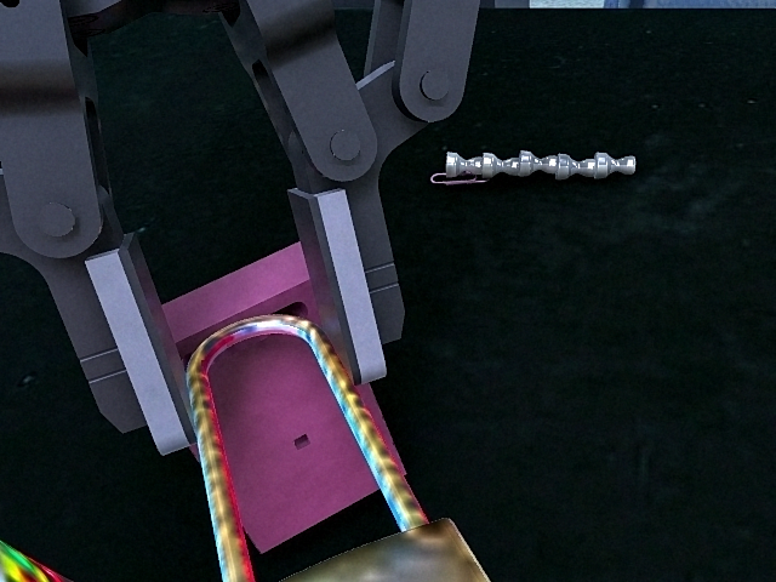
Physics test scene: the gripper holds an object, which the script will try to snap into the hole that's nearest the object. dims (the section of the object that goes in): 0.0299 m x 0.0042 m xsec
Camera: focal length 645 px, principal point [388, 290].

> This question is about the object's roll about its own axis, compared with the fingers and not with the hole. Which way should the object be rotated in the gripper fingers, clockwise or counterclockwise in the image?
Counterclockwise
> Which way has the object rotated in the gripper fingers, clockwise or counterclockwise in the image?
Clockwise
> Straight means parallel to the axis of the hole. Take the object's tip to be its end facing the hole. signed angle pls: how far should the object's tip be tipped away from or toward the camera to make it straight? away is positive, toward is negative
+2°
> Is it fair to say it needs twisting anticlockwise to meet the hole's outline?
Yes
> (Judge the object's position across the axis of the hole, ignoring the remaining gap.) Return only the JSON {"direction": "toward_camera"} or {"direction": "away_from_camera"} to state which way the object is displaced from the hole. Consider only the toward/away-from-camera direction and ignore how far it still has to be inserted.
{"direction": "toward_camera"}
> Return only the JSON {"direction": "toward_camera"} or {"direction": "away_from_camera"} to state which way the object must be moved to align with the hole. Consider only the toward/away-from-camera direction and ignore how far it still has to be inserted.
{"direction": "away_from_camera"}
